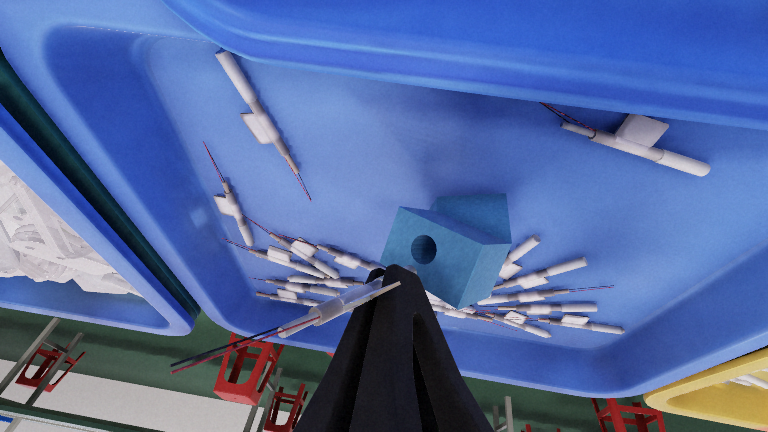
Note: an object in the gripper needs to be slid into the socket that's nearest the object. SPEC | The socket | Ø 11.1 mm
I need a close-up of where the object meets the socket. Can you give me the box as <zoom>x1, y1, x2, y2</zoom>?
<zoom>340, 190, 460, 310</zoom>
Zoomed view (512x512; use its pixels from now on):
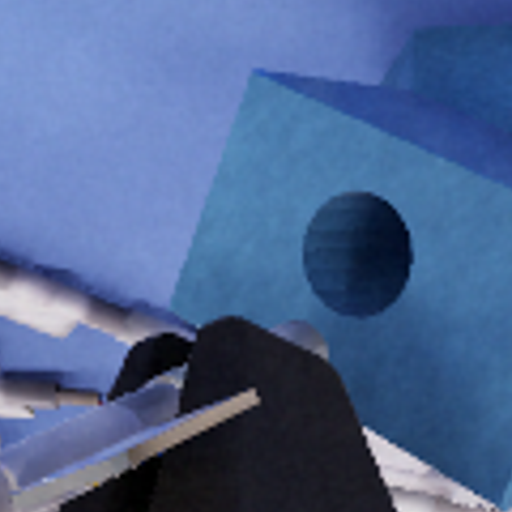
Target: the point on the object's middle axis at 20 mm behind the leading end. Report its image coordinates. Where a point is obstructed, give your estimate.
[170, 410]
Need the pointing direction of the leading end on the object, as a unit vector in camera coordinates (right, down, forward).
[0.53, -0.07, 0.85]
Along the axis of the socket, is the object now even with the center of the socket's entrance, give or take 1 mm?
no
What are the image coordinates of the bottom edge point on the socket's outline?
[363, 318]
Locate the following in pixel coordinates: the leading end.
[300, 350]
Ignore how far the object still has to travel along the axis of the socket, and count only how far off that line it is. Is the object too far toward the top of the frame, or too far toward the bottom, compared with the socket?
Too far toward the bottom
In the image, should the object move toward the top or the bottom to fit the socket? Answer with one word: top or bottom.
top
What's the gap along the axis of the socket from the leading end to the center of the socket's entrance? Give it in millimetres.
9 mm
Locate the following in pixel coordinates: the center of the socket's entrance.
[356, 254]
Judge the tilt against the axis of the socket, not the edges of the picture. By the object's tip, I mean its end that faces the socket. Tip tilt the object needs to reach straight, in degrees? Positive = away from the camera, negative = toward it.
-3°
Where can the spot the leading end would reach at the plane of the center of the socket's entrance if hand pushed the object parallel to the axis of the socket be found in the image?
[355, 342]
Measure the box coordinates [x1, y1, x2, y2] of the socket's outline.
[303, 191, 412, 318]
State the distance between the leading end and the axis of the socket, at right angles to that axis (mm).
8
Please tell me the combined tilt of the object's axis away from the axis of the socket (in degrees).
8
